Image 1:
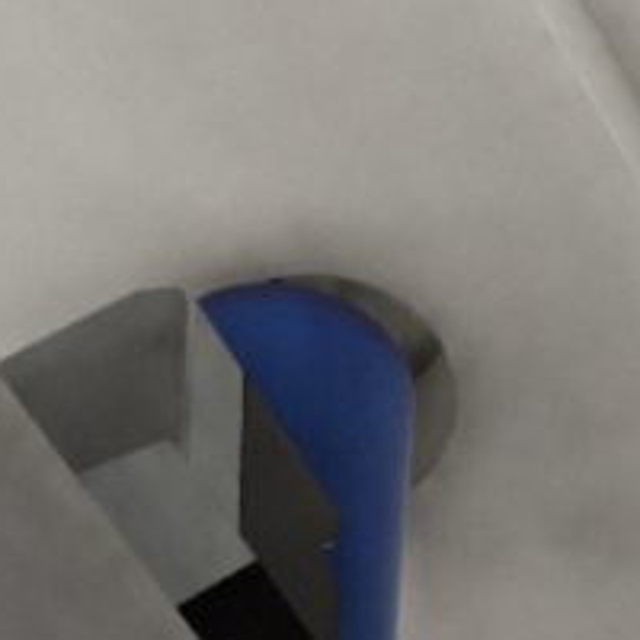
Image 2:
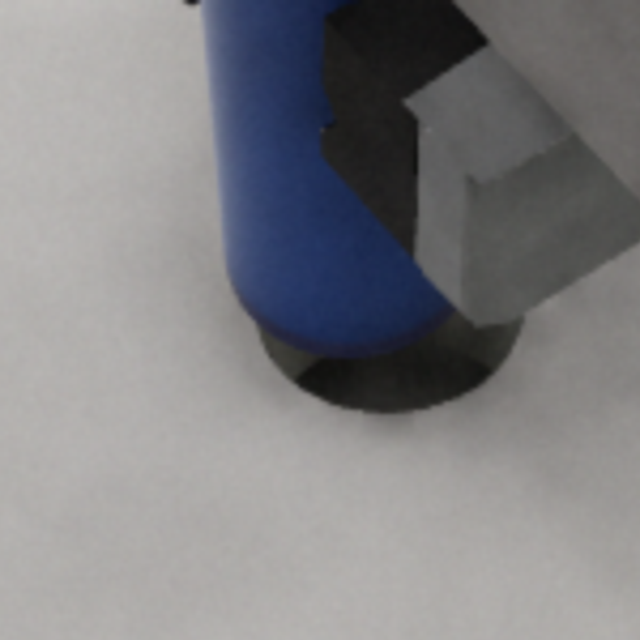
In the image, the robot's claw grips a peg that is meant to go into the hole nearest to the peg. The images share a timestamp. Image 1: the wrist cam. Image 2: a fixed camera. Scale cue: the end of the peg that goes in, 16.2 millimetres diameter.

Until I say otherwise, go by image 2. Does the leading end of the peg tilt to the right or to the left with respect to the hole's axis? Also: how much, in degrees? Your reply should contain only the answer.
1° right

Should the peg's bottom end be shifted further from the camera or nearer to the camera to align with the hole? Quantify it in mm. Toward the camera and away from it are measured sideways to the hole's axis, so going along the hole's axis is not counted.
2.3 mm nearer

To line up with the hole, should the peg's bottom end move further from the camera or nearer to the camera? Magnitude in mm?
2.3 mm nearer

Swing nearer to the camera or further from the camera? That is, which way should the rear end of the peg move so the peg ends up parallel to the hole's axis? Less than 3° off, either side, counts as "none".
Further

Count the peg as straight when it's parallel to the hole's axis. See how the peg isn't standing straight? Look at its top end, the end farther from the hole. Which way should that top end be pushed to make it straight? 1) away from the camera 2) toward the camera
1
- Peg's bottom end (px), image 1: (277, 389)
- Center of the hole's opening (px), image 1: (314, 402)
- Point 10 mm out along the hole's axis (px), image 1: (306, 489)
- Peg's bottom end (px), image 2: (352, 252)
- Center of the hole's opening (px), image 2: (390, 307)
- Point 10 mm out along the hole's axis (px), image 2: (385, 206)
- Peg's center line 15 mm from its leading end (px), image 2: (342, 125)
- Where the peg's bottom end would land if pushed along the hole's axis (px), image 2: (353, 280)
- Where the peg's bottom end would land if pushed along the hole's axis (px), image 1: (280, 365)
